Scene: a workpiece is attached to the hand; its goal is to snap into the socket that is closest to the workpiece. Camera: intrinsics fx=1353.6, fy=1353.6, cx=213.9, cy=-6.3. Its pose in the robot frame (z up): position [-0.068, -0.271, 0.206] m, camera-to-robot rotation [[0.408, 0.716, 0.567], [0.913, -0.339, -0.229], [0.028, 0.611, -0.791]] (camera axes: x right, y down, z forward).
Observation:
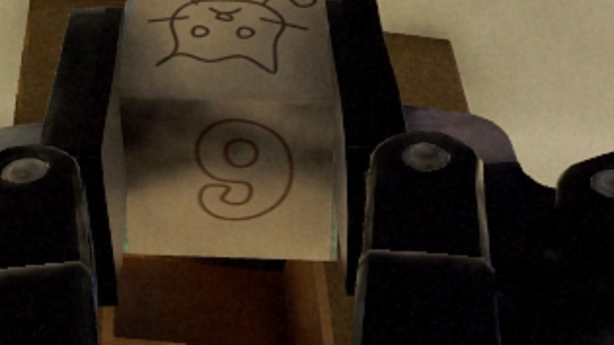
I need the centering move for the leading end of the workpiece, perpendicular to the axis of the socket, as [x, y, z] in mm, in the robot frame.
[0.3, 0.4, 0.1]

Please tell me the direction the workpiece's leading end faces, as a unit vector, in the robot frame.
[0.93, -0.38, 0.01]

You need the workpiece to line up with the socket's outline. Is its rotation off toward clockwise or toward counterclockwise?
It's off toward clockwise.

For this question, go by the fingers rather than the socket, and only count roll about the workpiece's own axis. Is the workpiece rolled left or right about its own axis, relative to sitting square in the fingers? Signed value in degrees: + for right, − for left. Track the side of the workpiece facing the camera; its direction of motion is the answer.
-4.9

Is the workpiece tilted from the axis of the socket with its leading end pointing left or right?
Right

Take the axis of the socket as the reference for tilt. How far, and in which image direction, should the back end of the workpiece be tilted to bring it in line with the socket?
12.5° to the right

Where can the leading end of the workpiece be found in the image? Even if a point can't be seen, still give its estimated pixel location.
x=235, y=183

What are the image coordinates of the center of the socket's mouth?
x=216, y=264

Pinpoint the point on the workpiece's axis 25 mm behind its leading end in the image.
x=231, y=52

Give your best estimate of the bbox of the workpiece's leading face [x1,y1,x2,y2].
[122, 113, 337, 263]

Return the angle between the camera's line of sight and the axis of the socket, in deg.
42.5°

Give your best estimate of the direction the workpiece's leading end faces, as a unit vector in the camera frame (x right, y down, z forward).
[0.03, 0.80, 0.60]

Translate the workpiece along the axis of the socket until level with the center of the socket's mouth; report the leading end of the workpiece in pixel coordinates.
x=212, y=264
